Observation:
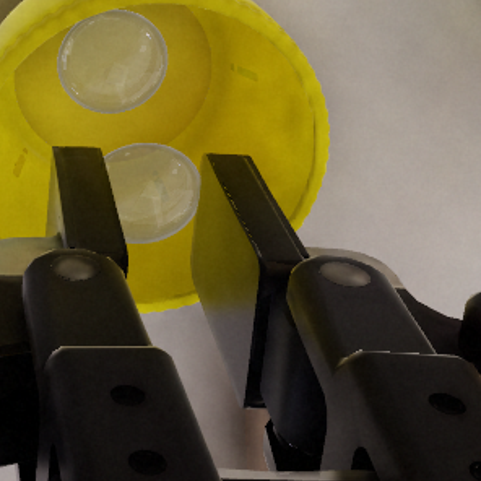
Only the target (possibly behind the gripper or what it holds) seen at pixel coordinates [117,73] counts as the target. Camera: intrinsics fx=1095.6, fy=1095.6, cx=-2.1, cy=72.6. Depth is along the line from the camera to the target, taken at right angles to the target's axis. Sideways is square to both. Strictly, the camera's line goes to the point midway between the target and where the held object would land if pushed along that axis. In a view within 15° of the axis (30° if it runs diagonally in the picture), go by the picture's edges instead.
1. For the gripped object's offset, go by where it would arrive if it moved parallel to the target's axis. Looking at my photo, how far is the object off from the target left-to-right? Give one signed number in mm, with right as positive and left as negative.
-2.9 mm
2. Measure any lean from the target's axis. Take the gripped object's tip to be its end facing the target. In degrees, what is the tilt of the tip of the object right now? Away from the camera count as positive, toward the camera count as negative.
-13°
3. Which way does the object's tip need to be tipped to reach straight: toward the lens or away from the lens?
Away from the lens, by 13°.
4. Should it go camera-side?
Yes.
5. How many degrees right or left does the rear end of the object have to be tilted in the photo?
8° right.
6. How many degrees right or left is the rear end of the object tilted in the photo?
8° left.
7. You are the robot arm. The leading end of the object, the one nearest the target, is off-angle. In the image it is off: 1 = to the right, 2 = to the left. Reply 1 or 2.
1
